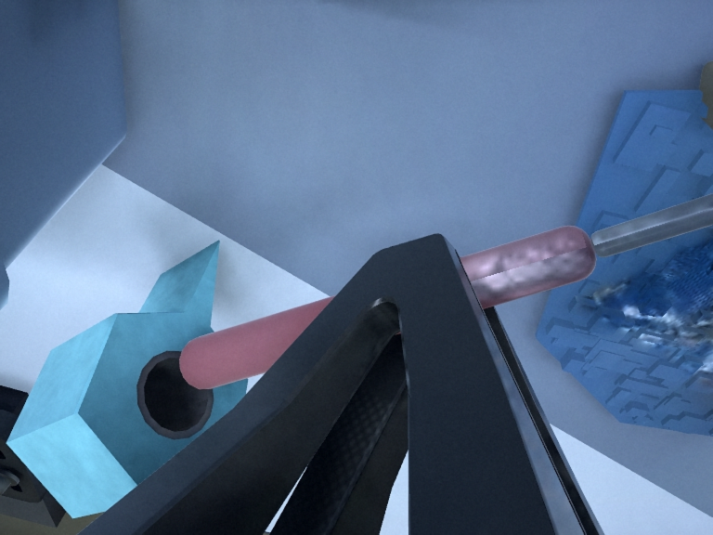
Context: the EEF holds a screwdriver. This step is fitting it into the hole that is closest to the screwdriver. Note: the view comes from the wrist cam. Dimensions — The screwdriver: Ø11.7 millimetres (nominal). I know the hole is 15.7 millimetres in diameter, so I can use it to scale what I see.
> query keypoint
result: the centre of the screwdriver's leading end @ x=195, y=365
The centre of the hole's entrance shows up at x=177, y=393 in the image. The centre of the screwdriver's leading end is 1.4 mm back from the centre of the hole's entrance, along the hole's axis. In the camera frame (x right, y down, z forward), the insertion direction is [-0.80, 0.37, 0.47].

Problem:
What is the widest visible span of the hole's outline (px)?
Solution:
74
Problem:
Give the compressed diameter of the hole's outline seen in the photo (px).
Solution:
63
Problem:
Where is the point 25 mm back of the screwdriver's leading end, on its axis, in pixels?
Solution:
x=278, y=339
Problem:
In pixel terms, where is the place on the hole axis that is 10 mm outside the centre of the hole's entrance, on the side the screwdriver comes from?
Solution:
x=208, y=381
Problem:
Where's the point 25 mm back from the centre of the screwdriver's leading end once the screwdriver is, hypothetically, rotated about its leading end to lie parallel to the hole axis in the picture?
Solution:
x=275, y=331
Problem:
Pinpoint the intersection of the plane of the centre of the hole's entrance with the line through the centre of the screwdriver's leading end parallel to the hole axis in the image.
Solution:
x=192, y=366
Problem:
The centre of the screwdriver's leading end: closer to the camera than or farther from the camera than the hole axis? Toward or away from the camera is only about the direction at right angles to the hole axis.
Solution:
farther
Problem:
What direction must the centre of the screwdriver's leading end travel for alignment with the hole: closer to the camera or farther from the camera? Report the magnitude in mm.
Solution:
5.8 mm closer
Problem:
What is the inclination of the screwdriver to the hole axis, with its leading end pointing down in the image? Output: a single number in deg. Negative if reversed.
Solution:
-4
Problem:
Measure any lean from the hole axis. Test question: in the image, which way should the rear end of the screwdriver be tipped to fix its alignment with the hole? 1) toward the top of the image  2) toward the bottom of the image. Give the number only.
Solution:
1
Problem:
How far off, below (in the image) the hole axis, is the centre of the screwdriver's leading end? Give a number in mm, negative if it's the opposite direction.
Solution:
-4.3
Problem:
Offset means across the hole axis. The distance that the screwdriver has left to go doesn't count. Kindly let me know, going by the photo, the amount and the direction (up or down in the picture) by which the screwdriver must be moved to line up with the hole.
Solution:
Down, 4.3 mm
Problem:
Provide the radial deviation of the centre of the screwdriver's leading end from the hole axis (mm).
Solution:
7.2
